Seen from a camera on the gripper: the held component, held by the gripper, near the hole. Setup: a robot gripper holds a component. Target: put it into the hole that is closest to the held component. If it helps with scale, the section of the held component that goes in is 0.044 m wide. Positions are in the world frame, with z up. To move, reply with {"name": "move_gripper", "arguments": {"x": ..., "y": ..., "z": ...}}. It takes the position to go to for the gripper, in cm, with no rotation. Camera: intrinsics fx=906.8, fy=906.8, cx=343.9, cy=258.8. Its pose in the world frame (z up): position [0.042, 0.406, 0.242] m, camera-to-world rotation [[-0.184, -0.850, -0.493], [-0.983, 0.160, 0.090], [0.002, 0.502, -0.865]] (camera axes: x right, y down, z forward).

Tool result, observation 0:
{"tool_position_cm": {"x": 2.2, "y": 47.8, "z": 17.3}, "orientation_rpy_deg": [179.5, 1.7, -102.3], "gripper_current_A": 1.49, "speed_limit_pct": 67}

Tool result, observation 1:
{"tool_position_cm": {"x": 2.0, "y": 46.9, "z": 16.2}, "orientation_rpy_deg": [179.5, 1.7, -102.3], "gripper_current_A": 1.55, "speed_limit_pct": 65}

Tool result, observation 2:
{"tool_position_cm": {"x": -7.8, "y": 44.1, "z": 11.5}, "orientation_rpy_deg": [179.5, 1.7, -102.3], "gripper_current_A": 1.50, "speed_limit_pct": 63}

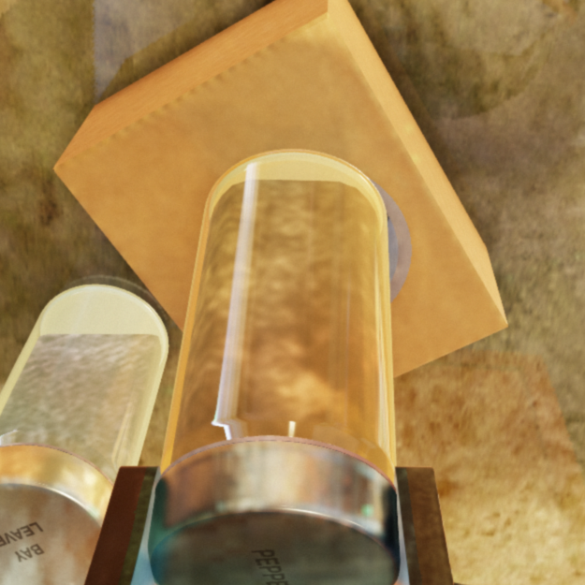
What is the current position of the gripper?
{"x": -7.8, "y": 44.1, "z": 11.5}
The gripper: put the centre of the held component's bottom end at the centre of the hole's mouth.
{"name": "move_gripper", "arguments": {"x": -9.6, "y": 44.2, "z": 10.3}}
